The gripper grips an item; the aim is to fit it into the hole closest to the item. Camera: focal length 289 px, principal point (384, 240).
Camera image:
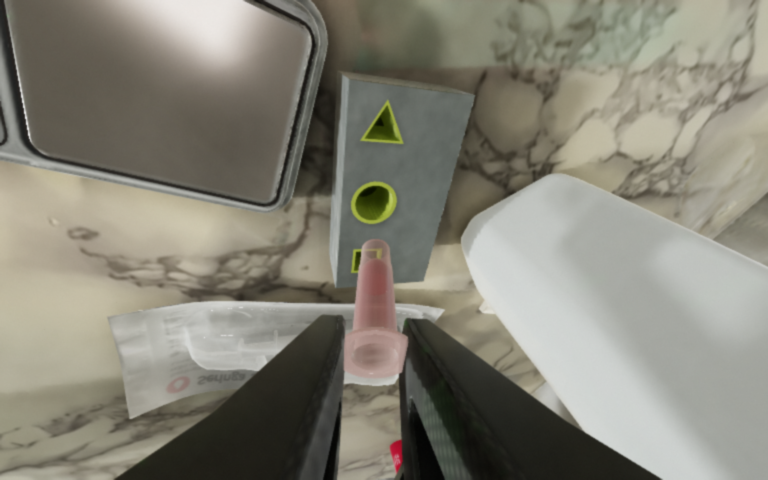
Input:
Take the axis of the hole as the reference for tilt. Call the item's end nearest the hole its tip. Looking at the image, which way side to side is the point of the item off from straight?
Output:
Right
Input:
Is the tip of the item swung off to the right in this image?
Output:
Yes.
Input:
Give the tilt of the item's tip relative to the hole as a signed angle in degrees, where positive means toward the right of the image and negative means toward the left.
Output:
+13.2°
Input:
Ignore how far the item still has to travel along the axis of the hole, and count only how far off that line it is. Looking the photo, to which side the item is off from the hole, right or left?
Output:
Left
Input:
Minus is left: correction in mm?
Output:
5.4 mm
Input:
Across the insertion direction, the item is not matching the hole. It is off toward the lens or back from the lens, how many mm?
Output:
Back from the lens, 2.2 mm.
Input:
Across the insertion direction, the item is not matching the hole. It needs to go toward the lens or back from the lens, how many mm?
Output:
Toward the lens, 2.2 mm.
